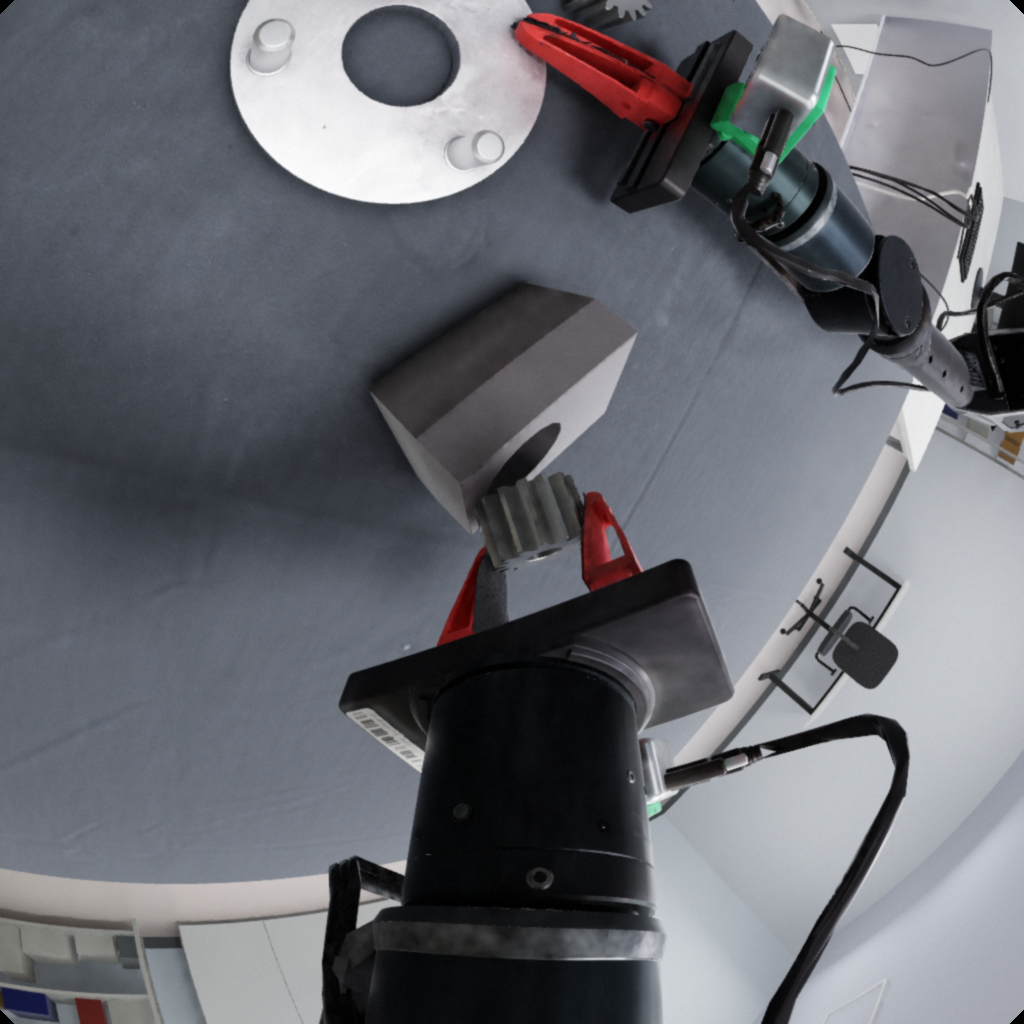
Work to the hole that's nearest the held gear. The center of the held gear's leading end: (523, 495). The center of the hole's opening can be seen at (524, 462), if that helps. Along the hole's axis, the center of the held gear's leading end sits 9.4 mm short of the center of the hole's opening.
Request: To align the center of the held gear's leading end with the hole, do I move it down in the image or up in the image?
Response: Up
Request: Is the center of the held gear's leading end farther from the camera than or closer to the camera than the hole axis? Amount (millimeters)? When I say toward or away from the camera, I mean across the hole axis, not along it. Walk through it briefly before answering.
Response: Leading end at (523, 495), hole at (524, 462)
Gap along the axis ≈ 9.4 mm
Pushed straight in, it lands at (507, 479)
Its miss has a component of 0.5 px closer to the camera
Scale that way ≈ 0.59 px/mm
Offset = 0.5 / 0.59 = 0.8 mm
So: Closer, 0.8 mm
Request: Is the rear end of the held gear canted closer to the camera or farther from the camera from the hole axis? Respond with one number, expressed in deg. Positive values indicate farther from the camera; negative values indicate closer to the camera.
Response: -8
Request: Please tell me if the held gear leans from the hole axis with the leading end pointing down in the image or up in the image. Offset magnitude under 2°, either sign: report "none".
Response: Up
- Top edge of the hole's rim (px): (560, 424)
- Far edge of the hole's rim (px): (532, 470)
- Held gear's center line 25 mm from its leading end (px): (543, 552)
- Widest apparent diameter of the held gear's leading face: 104 px
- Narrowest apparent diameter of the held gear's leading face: 30 px
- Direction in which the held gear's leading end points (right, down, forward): [-0.31, -0.91, 0.26]
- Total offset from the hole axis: 10.1 mm
